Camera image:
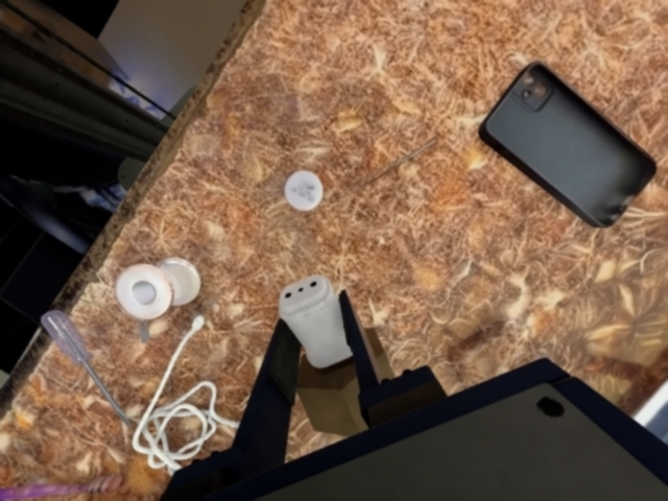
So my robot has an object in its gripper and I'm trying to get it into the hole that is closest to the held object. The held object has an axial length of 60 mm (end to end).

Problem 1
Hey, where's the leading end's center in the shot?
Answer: (333, 342)

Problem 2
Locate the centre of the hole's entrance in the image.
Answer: (338, 353)

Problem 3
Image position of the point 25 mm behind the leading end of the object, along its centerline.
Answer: (321, 322)

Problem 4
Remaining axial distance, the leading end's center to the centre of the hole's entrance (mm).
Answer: 9.8 mm

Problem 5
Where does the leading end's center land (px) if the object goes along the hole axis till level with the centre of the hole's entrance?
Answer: (338, 353)

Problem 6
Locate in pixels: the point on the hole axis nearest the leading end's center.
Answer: (333, 342)

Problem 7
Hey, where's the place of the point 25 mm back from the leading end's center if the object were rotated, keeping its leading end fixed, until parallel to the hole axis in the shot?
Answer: (321, 314)

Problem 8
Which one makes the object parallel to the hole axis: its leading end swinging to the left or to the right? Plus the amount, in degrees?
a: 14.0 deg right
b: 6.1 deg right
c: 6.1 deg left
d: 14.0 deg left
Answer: c

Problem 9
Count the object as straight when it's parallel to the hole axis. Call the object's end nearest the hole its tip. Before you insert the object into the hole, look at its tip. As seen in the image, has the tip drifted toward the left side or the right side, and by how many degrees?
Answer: The right side, 6.1 degrees

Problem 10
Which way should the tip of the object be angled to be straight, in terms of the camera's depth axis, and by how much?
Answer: Toward the camera, 23.9°
